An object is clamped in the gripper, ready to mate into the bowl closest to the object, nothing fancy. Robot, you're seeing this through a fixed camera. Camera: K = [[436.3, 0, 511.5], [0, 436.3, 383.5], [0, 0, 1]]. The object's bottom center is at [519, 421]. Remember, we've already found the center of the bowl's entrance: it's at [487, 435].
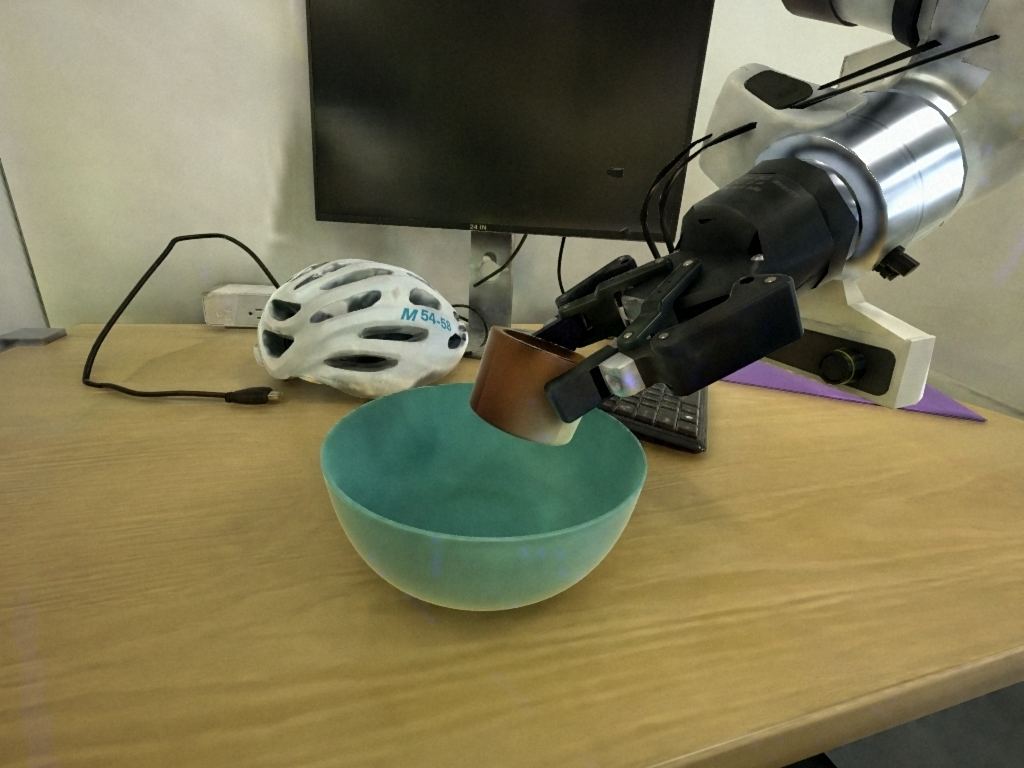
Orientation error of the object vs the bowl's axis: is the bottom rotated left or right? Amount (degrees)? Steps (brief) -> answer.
Bottom at [519, 421]
30 mm back along its center line: [538, 370]
If it were straight, that would be at [522, 369]
The difference has a component of 16.3 px right
At about 1.9 px/mm, that's 16.3 / 1.9 = 8.6 mm
Its top leans asin(8.6 / 30) = 17° that way, so its bottom points left
Answer: Left, 17°
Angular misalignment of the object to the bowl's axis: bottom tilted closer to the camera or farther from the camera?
Closer
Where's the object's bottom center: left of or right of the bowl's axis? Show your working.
Bottom at [519, 421], bowl at [487, 435]
Gap along the axis ≈ 9.3 mm
Pushed straight in, it lands at [517, 437]
Its miss has a component of 30.1 px right
Scale that way ≈ 1.82 px/mm
Offset = 30.1 / 1.82 = 16.5 mm
Answer: Right
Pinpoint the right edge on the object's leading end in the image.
[568, 439]
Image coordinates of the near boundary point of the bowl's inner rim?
[474, 536]
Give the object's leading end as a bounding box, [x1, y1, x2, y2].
[468, 399, 568, 447]
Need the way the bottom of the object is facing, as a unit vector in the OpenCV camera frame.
[-0.34, 0.92, 0.20]
